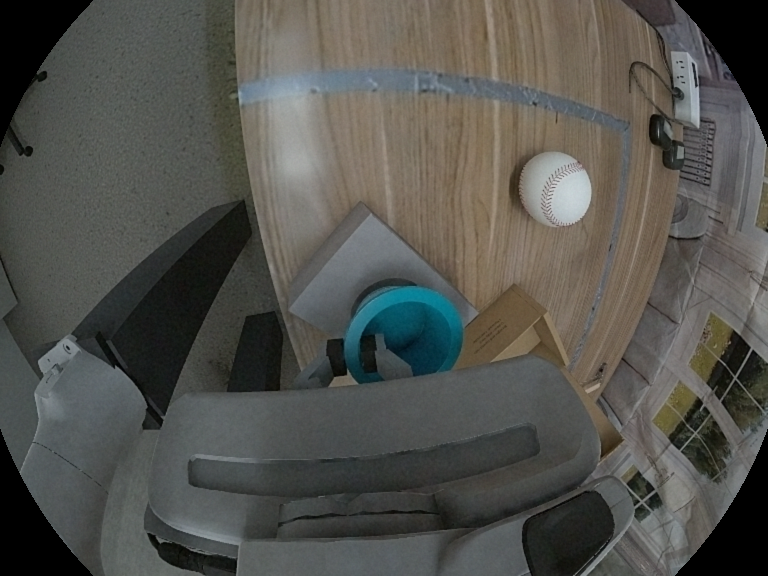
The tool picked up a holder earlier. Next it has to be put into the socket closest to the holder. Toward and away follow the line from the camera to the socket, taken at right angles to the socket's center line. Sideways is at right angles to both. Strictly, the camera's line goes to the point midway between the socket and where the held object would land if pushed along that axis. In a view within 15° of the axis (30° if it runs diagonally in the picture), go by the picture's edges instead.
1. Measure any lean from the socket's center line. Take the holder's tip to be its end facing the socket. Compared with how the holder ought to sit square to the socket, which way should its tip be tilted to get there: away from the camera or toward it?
Toward it
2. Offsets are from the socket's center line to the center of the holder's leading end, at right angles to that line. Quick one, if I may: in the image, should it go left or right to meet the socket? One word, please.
right
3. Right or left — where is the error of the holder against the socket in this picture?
Left
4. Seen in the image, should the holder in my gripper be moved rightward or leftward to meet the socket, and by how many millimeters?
Rightward, 1.8 mm
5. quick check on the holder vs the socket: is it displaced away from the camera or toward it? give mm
toward the camera, 8.2 mm
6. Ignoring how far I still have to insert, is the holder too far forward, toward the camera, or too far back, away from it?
It's too far forward.
